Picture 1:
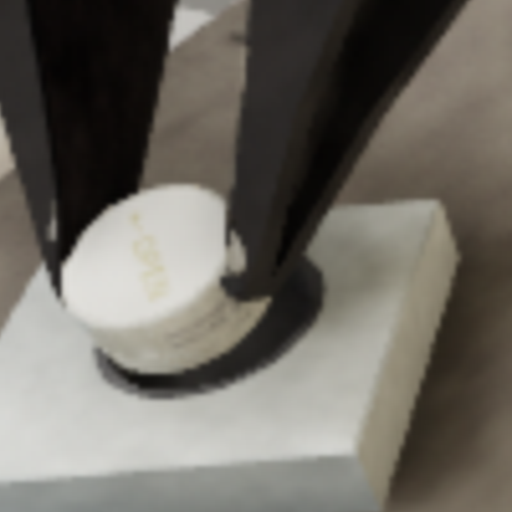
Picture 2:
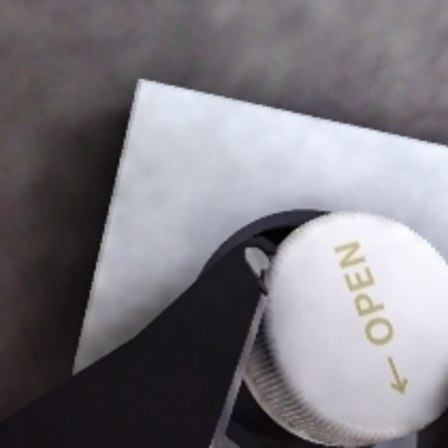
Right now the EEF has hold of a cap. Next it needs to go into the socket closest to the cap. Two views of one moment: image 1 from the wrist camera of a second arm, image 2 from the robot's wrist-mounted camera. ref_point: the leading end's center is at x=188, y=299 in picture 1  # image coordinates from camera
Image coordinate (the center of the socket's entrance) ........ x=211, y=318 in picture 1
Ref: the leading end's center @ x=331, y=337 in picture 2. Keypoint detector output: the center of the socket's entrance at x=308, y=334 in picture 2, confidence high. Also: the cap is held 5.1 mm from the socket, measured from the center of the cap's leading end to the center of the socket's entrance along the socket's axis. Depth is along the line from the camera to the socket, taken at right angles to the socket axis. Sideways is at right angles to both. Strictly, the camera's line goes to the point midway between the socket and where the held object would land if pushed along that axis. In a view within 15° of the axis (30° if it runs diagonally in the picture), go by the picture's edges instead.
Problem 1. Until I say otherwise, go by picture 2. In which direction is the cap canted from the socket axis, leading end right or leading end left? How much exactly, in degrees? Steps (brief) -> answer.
Leading end at x=331, y=337
10 mm back along its center line: x=356, y=324
If it were straight, that would be at x=351, y=341
The difference has a component of 5.8 px right
At about 7.09 px/mm, that's 5.8 / 7.09 = 0.8 mm
Its back end leans asin(0.8 / 10) = 5° that way, so its leading end points left
Answer: Left, 5°

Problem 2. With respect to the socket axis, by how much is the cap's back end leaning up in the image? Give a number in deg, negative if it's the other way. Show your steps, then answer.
Leading end at x=331, y=337
10 mm back along its center line: x=356, y=324
If it were straight, that would be at x=351, y=341
The difference has a component of 17.4 px up in the image
At about 7.6 px/mm, that's 17.4 / 7.6 = 2.3 mm
Its back end leans asin(2.3 / 10) = 13° that way, so its leading end points down in the image
Answer: 13
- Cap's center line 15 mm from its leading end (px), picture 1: x=149, y=253
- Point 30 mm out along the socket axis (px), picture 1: x=153, y=191
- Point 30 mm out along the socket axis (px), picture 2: x=370, y=350
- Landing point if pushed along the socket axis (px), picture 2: x=323, y=334
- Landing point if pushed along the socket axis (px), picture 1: x=198, y=320
